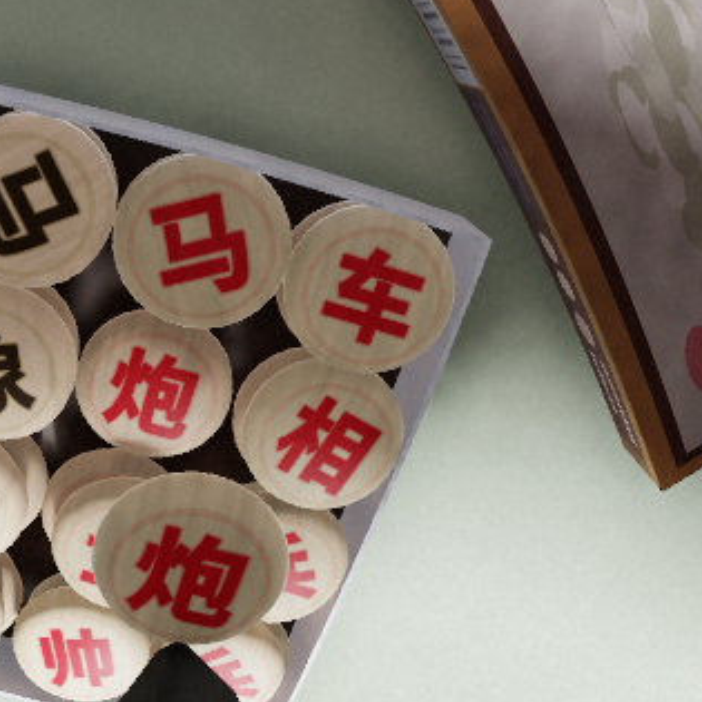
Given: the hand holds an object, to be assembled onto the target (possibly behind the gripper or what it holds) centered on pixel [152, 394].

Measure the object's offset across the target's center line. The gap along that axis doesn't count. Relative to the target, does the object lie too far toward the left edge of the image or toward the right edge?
It lies too far toward the right edge.
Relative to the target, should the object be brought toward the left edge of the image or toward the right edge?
It should be brought toward the left edge.
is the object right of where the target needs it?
yes
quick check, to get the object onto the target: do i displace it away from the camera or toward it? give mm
toward the camera, 8.9 mm
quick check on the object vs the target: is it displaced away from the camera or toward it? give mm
away from the camera, 8.9 mm
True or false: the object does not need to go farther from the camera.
True
